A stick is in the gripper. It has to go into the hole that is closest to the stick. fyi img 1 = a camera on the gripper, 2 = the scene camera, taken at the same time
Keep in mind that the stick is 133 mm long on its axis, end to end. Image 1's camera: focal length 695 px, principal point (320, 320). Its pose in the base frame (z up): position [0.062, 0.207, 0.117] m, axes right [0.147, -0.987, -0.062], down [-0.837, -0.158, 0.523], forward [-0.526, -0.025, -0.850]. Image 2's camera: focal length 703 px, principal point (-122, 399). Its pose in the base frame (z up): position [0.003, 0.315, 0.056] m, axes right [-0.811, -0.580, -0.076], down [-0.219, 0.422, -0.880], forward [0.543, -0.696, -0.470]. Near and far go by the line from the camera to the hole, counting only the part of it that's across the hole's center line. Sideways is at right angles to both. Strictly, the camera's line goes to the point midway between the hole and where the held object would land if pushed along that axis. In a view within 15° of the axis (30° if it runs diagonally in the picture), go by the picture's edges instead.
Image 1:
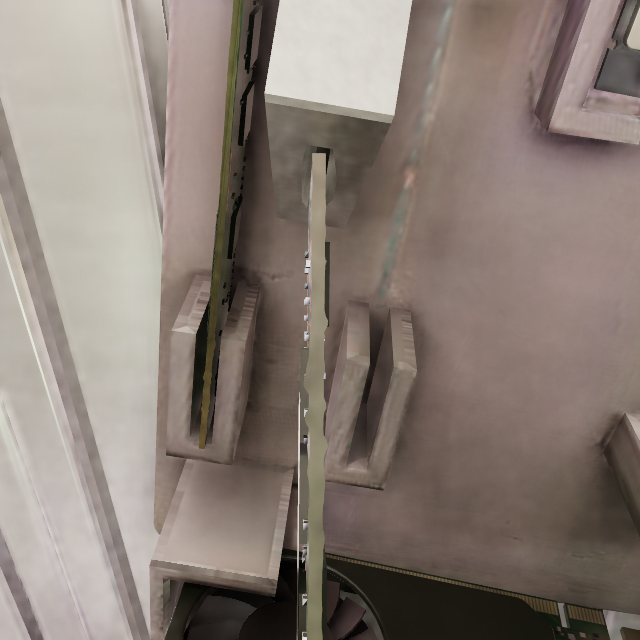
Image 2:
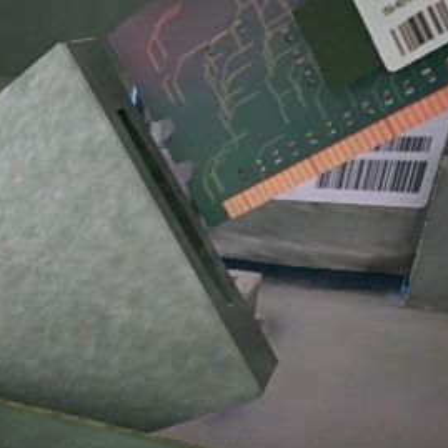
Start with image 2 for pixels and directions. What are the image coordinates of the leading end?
(159, 133)

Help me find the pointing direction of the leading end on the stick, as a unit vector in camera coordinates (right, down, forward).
[-0.72, 0.36, 0.60]

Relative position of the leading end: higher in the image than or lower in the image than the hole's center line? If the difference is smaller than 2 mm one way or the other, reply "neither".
Higher

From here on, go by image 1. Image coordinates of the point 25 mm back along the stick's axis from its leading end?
(313, 400)

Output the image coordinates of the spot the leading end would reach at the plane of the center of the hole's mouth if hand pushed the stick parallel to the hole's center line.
(319, 162)

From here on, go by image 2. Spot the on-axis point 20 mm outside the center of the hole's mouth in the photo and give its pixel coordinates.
(325, 124)

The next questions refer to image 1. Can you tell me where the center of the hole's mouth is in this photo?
(318, 183)

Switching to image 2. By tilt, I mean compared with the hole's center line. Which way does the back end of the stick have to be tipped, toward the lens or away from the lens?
Toward the lens

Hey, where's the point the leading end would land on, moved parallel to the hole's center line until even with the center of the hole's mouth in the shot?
(140, 145)

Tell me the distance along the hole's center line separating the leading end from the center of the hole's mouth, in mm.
3.0 mm

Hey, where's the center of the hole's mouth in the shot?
(176, 207)

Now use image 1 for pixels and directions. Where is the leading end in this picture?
(315, 186)

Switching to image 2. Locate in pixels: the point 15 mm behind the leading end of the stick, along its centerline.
(272, 64)

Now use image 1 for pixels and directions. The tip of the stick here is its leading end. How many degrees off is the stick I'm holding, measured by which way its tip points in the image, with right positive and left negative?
-9°

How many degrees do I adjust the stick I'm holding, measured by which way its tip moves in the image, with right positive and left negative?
9°
